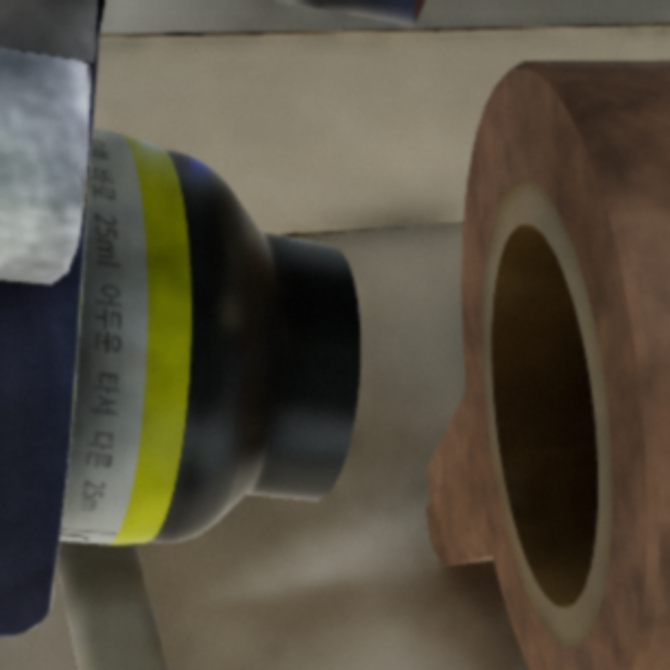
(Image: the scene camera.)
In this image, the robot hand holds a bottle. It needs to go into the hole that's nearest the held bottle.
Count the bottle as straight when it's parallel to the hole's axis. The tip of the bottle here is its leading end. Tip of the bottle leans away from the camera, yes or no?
Yes
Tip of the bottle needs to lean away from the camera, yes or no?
No
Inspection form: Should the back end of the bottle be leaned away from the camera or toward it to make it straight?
The back end should be leaned 10.0° away from the camera.
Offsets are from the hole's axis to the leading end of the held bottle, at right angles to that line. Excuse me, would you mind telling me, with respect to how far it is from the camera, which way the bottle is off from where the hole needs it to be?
Too near the camera
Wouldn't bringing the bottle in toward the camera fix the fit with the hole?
No
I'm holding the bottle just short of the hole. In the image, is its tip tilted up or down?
Down
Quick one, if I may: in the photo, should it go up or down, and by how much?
Down, 4.2 mm
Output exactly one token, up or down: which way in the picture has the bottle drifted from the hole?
up
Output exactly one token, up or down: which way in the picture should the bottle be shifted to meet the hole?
down
